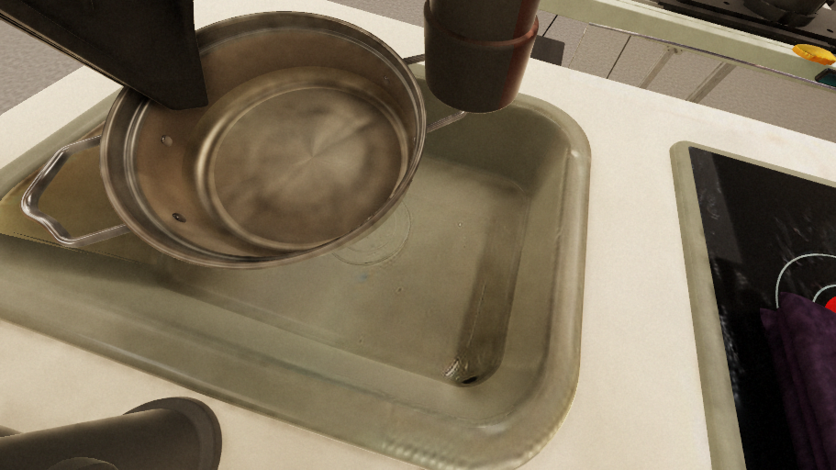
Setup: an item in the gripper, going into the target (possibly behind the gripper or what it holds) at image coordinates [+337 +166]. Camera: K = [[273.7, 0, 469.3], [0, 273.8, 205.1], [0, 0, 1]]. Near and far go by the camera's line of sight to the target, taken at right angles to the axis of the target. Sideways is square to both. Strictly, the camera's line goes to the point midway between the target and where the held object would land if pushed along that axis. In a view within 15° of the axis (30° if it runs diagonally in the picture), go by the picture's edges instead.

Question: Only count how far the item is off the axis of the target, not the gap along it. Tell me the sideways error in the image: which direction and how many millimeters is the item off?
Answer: Left, 7.5 mm
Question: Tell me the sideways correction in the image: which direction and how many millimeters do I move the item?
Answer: Right, 7.5 mm
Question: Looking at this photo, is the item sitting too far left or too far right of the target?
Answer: It's sitting too far left.
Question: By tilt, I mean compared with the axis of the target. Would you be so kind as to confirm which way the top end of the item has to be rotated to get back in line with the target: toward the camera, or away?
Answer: Away
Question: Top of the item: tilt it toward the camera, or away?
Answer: Away
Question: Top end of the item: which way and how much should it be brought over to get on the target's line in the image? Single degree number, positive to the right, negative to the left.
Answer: 5°
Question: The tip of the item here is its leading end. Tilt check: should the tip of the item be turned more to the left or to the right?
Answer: left
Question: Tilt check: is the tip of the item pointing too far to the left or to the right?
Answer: right
